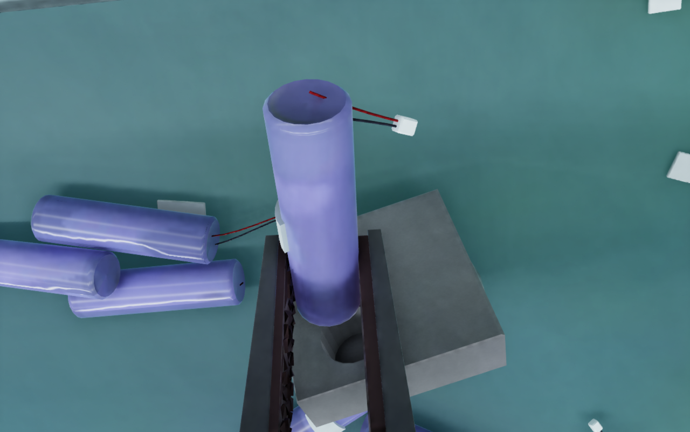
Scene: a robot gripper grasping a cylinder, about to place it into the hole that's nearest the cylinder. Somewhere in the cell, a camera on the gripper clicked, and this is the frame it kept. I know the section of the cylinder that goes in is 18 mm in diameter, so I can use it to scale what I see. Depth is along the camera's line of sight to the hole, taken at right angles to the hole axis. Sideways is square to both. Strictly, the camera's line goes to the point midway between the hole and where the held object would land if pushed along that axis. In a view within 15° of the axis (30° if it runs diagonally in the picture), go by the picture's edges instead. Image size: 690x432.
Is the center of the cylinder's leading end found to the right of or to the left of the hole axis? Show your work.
Leading end at (328, 301), hole at (350, 333)
Gap along the axis ≈ 17.7 mm
Pushed straight in, it lands at (343, 330)
Its miss has a component of 5.1 px to the left
Scale that way ≈ 3.32 px/mm
Offset = 5.1 / 3.32 = 1.5 mm
=> left

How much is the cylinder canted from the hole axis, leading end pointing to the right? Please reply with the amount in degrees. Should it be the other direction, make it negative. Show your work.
Leading end at (328, 301)
50 mm back along its center line: (314, 165)
If it were straight, that would be at (271, 188)
The difference has a component of 49.1 px to the right
At about 4.56 px/mm, that's 49.1 / 4.56 = 10.8 mm
Its back end leans asin(10.8 / 50) = 12° that way, so its leading end points to the left
=> -12

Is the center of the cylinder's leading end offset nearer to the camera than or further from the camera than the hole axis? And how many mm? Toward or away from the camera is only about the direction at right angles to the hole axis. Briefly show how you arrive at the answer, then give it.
Leading end at (328, 301), hole at (350, 333)
Gap along the axis ≈ 17.7 mm
Pushed straight in, it lands at (343, 330)
Its miss has a component of 6.7 px further from the camera
Scale that way ≈ 2.91 px/mm
Offset = 6.7 / 2.91 = 2.3 mm
=> further, 2.3 mm

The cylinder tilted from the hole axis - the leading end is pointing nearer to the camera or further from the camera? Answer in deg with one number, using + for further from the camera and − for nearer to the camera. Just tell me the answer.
-2

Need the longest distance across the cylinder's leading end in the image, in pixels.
65 px

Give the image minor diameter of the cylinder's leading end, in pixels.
52 px

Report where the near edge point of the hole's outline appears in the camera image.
(363, 359)

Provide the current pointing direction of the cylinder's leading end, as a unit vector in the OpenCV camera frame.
[0.04, 0.70, 0.71]

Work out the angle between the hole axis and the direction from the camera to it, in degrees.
30 degrees

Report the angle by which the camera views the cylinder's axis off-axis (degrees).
37 degrees

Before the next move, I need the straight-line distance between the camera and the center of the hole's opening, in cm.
18.4 cm
